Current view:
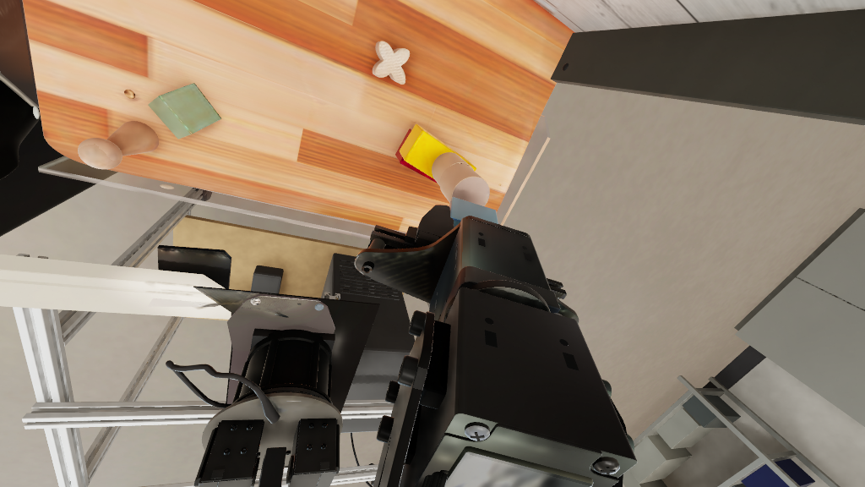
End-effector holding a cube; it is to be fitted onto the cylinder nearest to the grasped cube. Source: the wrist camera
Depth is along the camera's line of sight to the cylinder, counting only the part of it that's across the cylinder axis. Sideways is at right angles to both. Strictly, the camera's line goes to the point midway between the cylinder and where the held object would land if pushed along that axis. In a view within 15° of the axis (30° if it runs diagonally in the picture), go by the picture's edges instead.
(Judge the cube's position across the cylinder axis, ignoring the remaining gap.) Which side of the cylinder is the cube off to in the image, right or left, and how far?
Left, 13.7 mm
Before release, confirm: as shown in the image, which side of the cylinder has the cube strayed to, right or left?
Left
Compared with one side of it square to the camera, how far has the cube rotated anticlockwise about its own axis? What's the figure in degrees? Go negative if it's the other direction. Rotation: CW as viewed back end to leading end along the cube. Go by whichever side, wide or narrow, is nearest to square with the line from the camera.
-19
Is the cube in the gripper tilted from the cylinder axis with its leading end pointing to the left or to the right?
Right
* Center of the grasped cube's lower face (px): (466, 222)
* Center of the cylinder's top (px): (470, 196)
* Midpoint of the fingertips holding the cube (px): (466, 229)
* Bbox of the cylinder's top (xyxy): [451, 176, 490, 215]
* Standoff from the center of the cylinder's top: 22.1 mm
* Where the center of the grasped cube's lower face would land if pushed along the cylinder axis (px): (455, 208)
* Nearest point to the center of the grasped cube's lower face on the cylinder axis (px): (483, 209)
